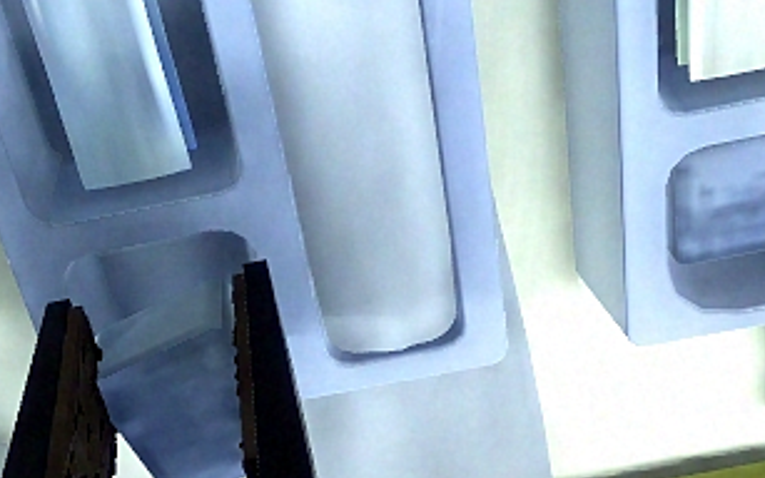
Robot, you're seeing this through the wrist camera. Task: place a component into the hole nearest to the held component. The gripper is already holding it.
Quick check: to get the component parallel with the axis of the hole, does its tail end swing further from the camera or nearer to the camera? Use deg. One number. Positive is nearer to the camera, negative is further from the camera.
-3
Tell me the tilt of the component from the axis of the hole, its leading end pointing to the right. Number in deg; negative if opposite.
1
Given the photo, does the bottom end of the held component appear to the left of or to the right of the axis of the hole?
right
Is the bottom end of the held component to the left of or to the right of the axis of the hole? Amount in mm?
right, 5.2 mm
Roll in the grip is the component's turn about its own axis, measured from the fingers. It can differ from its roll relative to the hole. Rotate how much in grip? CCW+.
-16°
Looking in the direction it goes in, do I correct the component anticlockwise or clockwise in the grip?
clockwise
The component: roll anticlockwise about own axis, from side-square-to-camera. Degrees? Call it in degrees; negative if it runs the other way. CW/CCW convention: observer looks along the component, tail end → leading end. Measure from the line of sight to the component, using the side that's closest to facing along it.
30
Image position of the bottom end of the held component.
[198, 363]
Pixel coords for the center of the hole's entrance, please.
[172, 319]
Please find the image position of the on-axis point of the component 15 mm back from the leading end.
[197, 413]
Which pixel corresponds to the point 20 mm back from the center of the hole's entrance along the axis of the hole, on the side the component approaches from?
[170, 384]
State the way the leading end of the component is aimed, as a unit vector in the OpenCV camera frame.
[-0.03, -0.49, 0.87]
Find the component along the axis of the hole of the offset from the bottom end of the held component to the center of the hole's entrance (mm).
13.7 mm
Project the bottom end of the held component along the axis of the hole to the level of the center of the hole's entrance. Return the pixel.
[198, 319]
